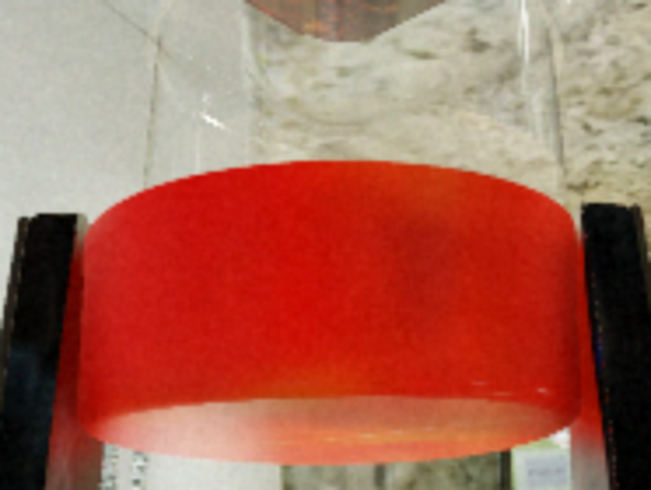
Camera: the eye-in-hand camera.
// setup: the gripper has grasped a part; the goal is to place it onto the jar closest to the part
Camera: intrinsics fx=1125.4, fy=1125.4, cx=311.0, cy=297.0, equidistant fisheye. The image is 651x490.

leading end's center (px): (330, 245)
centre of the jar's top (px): (354, 210)
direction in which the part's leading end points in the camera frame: [0.00, -0.97, 0.26]
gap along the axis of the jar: 5.6 mm
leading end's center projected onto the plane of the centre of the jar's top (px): (330, 201)
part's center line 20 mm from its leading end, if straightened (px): (330, 414)

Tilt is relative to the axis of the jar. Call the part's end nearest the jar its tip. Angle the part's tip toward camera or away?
away

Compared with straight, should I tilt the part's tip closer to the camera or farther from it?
Farther from the camera.

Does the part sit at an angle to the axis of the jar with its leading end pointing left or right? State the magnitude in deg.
0°

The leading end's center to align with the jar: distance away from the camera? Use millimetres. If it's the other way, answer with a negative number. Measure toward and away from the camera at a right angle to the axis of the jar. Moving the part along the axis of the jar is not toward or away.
2.3
